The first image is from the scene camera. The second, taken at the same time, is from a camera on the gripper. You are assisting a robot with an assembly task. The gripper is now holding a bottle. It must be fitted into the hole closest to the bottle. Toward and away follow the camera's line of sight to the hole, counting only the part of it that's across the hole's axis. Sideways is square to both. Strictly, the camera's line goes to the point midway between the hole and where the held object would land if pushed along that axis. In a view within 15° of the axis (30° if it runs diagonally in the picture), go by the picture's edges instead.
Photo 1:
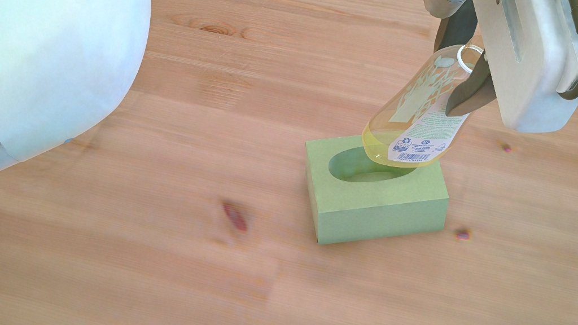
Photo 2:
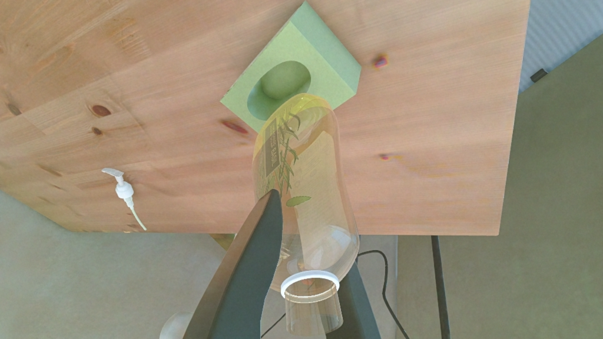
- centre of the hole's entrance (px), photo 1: (374, 162)
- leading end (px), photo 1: (398, 148)
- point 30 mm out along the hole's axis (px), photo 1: (375, 140)
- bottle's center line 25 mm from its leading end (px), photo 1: (411, 132)
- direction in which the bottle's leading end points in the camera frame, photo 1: [-0.32, 0.48, 0.81]
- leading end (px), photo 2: (289, 127)
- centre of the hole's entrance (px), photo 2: (276, 93)
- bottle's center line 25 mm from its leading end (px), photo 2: (291, 145)
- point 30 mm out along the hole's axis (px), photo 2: (265, 113)
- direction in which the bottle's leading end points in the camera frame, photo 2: [-0.09, -0.65, 0.76]
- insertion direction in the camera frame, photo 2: [0.24, -0.72, 0.65]
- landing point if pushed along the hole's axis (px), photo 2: (302, 98)
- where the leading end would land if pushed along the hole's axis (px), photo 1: (395, 178)
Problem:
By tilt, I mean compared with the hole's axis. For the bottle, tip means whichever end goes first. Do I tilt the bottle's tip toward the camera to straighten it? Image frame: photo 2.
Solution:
Yes.
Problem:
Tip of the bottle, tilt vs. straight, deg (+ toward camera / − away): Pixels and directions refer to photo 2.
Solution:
-15°
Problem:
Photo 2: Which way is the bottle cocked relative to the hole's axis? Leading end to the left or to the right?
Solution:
left
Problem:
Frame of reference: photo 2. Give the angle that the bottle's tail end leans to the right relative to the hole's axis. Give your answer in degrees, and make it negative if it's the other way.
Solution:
14
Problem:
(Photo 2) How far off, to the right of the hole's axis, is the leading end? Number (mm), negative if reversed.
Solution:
22.0
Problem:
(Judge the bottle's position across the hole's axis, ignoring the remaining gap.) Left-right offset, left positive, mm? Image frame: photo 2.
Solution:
-22.0 mm
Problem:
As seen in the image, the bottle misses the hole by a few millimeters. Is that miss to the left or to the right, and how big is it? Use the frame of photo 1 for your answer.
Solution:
To the right, 19.1 mm
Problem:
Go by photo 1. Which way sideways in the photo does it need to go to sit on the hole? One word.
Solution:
left
